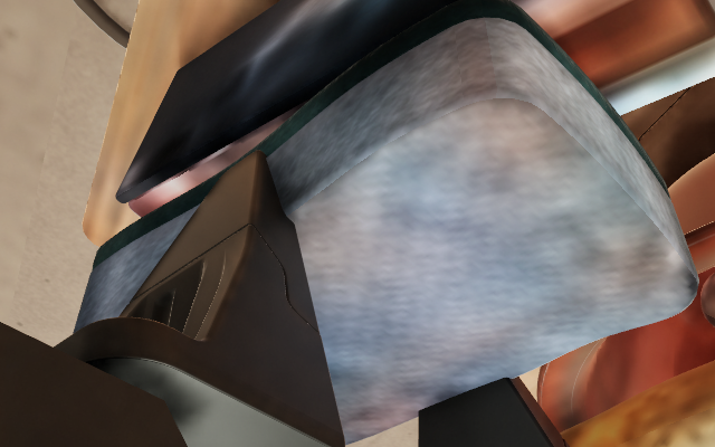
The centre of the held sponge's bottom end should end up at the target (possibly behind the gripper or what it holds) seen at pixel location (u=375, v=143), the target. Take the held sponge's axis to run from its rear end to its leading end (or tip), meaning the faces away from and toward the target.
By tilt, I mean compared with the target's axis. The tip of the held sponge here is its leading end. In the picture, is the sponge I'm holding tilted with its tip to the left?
Yes
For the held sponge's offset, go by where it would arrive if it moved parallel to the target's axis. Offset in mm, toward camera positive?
-8.8 mm
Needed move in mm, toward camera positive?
8.8 mm
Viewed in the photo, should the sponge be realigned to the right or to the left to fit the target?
Left
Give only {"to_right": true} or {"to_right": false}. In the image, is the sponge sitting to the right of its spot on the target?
{"to_right": true}
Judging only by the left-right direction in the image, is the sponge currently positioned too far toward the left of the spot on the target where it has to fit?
No
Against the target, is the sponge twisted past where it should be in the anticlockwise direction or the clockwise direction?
anticlockwise
